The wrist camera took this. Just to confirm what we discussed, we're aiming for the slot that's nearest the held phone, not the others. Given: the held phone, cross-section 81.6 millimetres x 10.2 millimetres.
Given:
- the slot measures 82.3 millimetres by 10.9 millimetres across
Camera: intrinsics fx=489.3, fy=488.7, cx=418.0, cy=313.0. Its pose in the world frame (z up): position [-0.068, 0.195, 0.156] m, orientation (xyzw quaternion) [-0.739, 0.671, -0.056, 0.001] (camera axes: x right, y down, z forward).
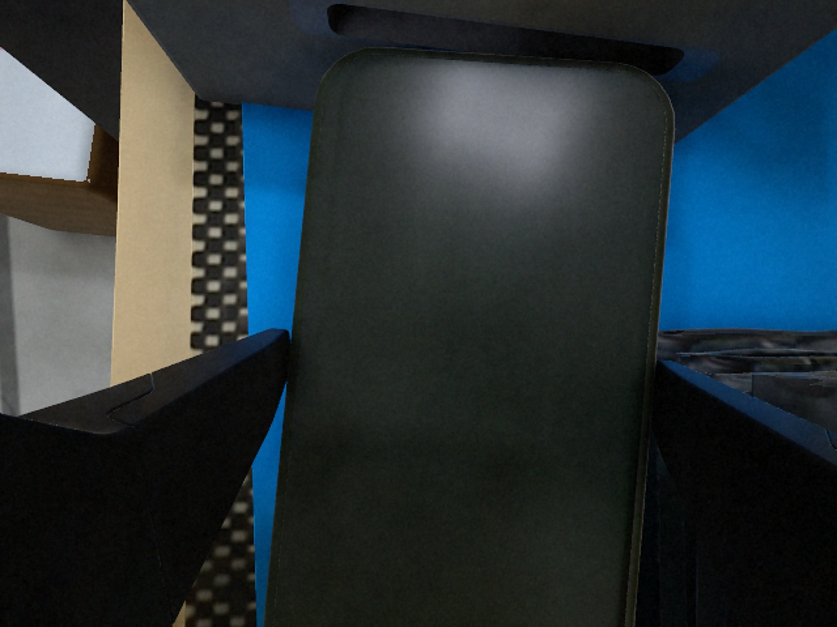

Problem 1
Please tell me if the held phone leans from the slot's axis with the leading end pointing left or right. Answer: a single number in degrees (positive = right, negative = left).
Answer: 0
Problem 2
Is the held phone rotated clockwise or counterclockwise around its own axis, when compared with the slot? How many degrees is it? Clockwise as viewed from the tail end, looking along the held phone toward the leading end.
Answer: 6 degrees counterclockwise
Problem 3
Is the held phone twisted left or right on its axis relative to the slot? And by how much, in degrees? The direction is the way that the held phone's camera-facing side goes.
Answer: 6 degrees left
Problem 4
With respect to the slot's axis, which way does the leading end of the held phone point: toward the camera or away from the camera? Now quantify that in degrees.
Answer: 4 degrees toward
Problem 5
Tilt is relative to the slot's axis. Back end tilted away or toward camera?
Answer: away
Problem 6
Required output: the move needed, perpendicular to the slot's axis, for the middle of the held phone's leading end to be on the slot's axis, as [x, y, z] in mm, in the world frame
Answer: [0.0, -2.0, 0.5]
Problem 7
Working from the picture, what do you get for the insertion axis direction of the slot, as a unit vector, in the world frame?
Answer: [1.00, 0.00, 0.00]
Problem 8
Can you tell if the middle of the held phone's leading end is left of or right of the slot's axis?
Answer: left
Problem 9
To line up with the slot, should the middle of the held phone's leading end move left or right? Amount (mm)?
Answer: 2 mm right
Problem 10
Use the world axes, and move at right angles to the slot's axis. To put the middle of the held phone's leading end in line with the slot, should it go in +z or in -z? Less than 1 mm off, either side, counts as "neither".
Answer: neither
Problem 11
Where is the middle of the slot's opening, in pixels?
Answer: (505, 41)
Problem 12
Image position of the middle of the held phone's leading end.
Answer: (495, 61)
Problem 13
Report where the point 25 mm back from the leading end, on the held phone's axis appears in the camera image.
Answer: (485, 167)
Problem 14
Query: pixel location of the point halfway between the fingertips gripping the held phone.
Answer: (458, 365)
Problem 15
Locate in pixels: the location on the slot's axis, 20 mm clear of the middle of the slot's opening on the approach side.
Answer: (499, 124)
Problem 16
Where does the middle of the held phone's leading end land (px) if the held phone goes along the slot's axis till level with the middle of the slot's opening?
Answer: (496, 42)
